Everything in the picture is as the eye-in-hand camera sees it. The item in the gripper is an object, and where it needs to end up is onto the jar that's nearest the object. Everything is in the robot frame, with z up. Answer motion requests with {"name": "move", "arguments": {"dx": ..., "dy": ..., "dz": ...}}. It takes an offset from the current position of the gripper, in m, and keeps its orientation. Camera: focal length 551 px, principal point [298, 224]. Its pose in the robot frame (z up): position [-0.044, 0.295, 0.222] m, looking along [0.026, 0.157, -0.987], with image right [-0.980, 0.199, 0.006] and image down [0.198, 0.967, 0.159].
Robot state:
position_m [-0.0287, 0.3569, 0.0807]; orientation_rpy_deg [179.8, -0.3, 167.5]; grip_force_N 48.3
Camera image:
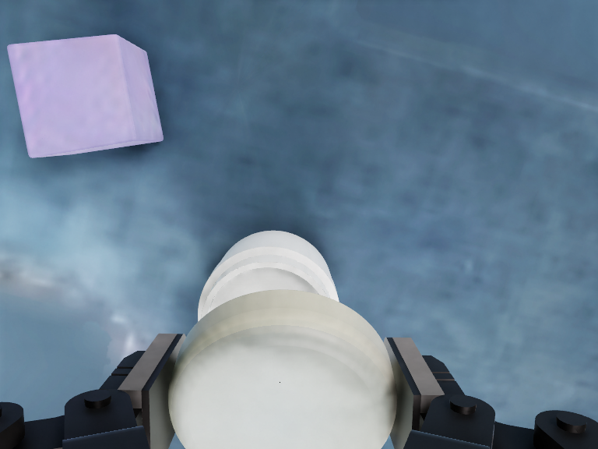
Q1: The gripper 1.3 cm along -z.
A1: {"name": "move", "arguments": {"dx": 0.0000, "dy": 0.0000, "dz": -0.0130}}
